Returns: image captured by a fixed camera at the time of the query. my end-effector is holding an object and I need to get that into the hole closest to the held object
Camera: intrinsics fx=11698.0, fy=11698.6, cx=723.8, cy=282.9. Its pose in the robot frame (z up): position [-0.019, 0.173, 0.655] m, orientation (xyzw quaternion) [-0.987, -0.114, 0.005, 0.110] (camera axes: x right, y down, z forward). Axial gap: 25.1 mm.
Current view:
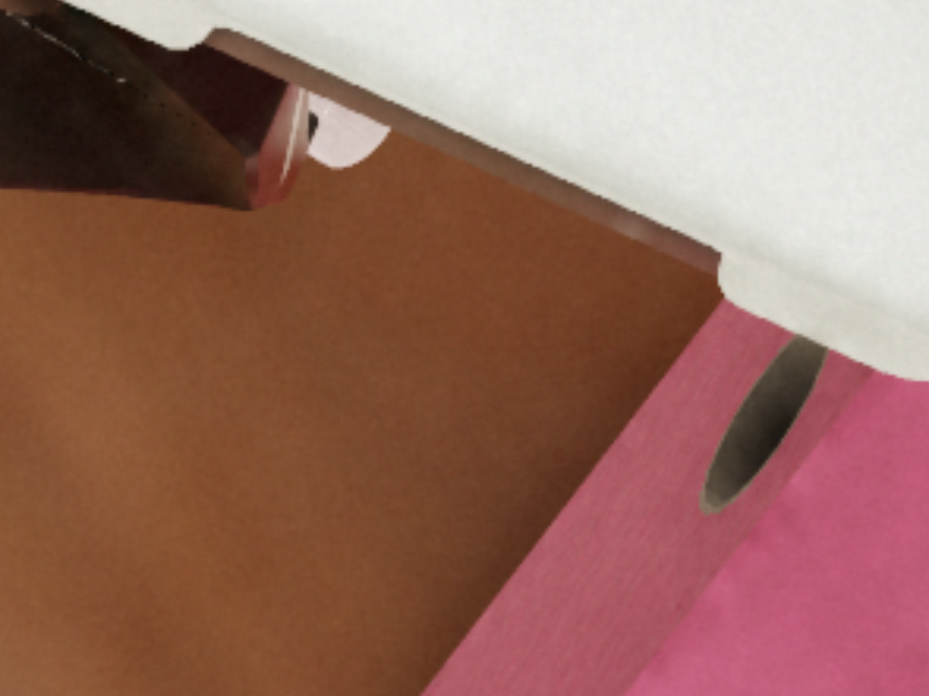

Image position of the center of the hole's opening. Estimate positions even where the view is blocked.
[766, 415]
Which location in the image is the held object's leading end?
[367, 122]
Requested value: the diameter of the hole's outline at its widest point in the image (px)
214
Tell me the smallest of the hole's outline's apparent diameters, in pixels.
52
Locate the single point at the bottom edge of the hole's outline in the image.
[708, 507]
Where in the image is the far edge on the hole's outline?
[744, 401]
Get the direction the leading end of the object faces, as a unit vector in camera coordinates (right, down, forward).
[0.71, 0.51, 0.48]
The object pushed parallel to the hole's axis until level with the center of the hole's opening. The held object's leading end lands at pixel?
[765, 375]
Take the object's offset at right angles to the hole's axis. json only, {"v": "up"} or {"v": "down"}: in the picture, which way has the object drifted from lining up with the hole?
{"v": "up"}
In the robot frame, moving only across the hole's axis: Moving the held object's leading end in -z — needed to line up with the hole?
no
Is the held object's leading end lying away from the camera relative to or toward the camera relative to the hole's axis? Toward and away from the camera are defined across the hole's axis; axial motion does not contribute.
away
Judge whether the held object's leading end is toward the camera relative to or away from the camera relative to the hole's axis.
away
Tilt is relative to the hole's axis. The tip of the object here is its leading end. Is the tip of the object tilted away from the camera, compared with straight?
Yes
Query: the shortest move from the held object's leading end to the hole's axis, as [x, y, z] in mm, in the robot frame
[0.6, -2.9, 4.0]
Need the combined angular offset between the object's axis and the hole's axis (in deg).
16
